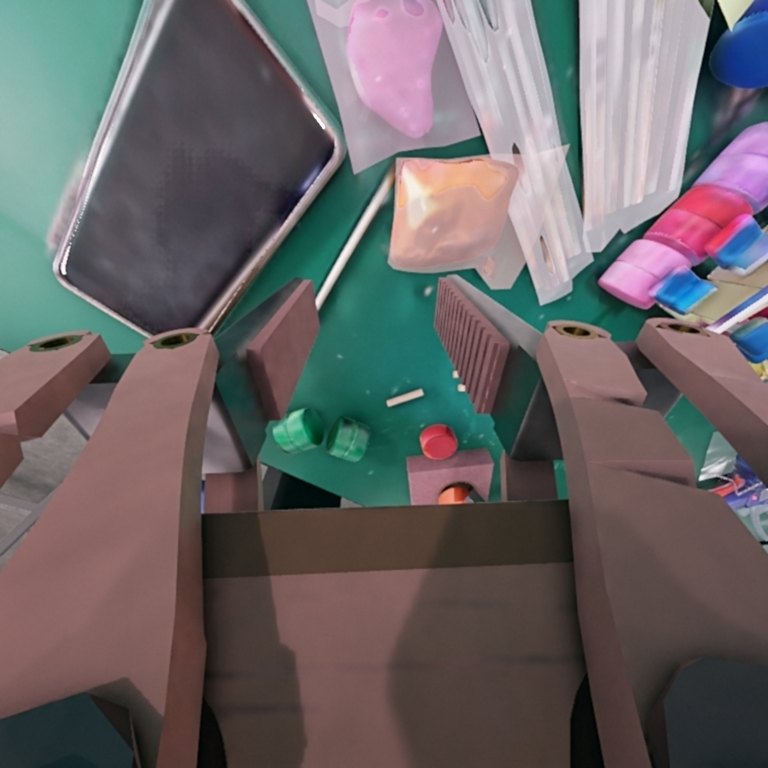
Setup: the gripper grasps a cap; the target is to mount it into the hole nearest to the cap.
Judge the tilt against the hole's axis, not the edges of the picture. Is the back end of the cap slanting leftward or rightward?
It slants rightward.

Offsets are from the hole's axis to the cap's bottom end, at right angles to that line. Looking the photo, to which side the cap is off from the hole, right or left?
Left

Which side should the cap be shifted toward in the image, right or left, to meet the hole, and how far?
Right, 5 mm

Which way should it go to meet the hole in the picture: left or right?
Right
